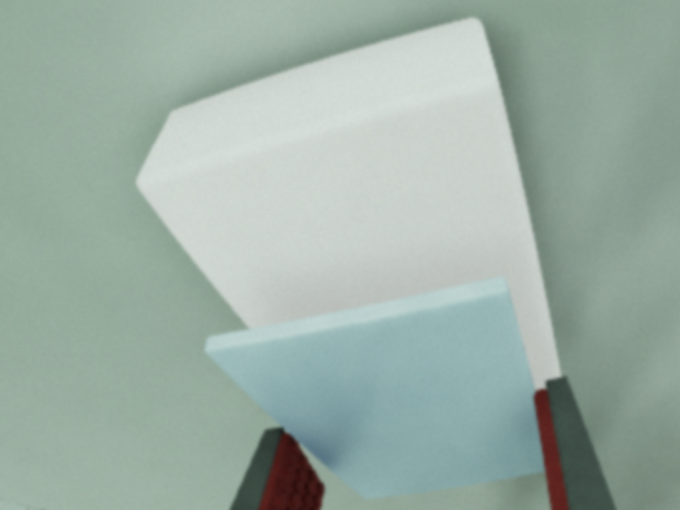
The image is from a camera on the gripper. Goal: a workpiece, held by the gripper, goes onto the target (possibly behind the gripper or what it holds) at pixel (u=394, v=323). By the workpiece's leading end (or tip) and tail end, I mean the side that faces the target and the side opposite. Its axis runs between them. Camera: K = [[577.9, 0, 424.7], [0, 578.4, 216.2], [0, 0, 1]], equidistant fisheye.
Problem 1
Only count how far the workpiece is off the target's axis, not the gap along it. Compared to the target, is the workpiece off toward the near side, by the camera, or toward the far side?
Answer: Toward the far side, 16.2 mm.

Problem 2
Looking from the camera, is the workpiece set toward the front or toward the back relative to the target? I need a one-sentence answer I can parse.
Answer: It is set toward the back.

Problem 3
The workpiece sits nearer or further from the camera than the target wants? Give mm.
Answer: Further, 16.2 mm.

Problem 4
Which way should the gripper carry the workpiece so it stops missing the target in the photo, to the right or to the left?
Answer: It should carry it to the left.

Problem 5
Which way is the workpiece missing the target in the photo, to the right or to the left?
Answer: It's missing it to the right.
